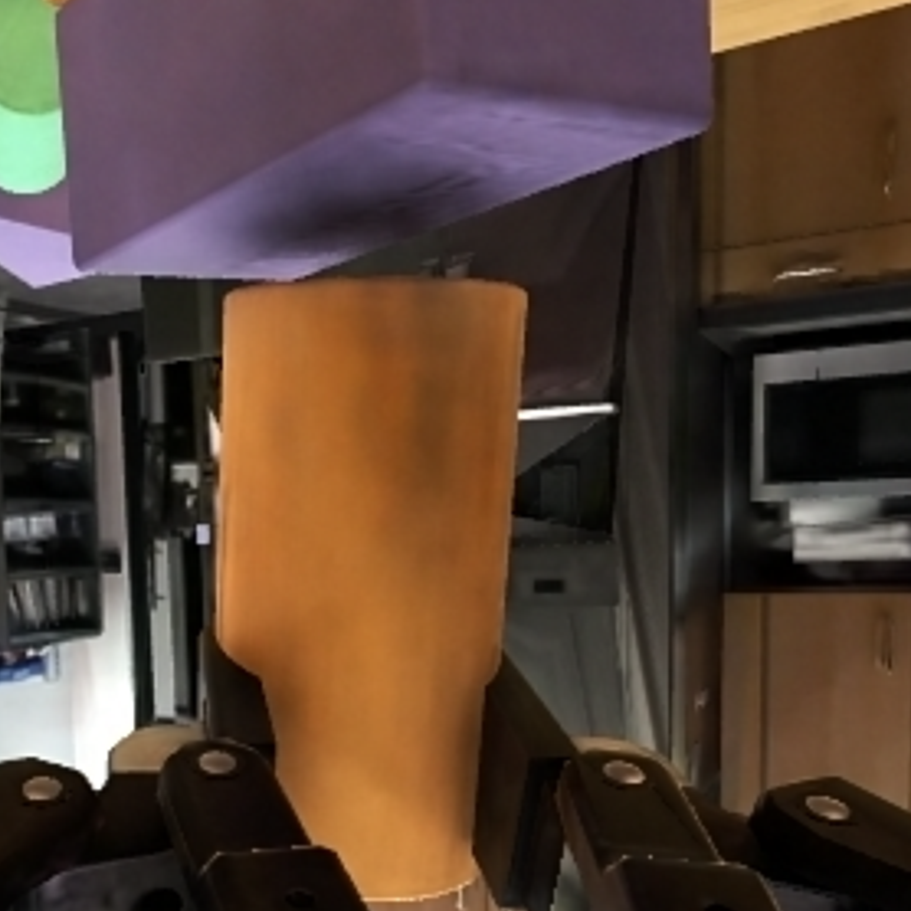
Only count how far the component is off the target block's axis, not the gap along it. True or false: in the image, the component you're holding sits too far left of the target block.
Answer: False
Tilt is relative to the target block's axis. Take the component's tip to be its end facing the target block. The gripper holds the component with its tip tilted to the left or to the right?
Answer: The tip is tilted to the right.
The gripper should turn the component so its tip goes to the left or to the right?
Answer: So the tip goes to the left.
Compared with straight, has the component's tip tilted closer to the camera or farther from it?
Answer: Closer to the camera.
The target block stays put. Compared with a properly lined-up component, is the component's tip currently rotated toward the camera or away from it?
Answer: The tip is rotated 3.9° toward the camera.
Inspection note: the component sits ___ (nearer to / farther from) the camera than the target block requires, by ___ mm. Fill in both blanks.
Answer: Farther from, 4.9 mm
